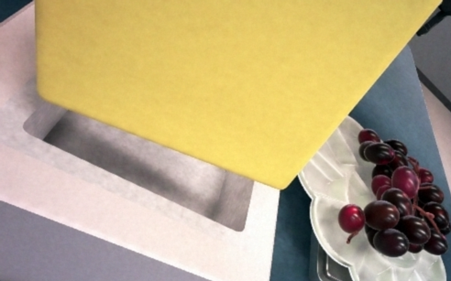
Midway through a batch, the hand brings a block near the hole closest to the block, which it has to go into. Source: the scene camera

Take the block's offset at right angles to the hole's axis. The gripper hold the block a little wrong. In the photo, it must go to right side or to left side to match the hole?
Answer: Right side
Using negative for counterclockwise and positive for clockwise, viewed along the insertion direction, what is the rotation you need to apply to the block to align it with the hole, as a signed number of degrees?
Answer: +2°
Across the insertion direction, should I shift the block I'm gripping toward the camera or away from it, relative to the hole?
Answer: I should shift it away from the camera.
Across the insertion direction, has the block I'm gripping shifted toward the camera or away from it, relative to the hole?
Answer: It has shifted toward the camera.
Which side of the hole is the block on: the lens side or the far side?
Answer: the lens side
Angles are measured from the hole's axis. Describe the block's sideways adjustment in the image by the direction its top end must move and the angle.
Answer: Right, 10°
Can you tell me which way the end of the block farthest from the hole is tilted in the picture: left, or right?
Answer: Left
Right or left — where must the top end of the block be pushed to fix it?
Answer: It must be pushed to the right.
